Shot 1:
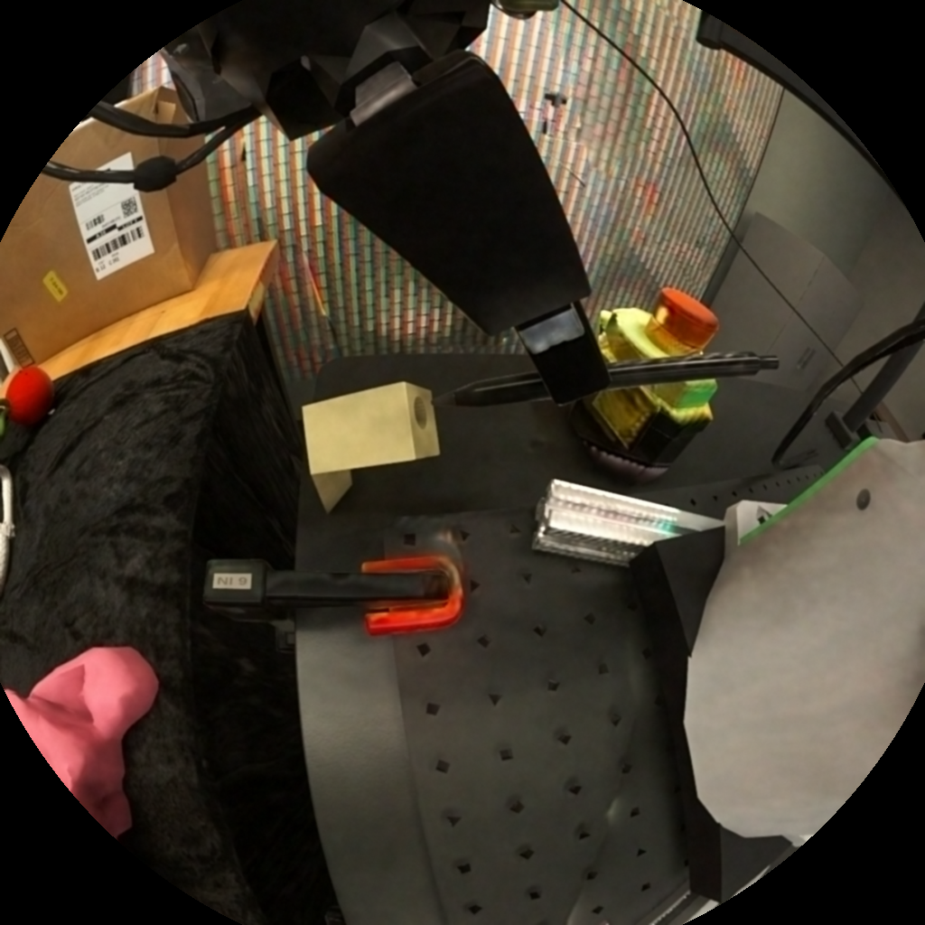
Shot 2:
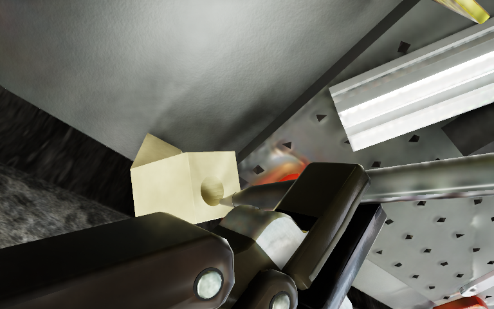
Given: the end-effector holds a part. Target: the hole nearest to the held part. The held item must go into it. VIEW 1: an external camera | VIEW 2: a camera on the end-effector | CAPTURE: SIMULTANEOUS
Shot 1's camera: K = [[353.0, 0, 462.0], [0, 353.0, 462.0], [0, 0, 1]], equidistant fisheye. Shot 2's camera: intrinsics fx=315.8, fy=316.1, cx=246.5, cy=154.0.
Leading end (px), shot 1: (431, 402)
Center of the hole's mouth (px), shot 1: (420, 412)
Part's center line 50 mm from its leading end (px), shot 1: (561, 382)
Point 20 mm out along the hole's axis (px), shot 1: (467, 404)
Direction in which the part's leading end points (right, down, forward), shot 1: [-0.96, 0.12, 0.26]
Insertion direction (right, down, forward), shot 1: [-0.96, 0.12, 0.25]
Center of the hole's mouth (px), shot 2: (212, 190)
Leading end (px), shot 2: (220, 202)
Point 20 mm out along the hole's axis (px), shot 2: (244, 185)
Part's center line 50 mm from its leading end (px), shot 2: (325, 191)
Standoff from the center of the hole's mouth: 7.1 mm
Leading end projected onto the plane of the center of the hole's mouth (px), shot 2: (210, 203)
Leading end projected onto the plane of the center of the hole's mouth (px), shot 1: (415, 405)
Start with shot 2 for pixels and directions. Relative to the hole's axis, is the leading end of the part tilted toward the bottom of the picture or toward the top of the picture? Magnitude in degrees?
Up, 1 degree
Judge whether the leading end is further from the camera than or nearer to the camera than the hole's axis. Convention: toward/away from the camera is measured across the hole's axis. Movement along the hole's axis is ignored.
Nearer
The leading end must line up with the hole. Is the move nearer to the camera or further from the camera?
Further
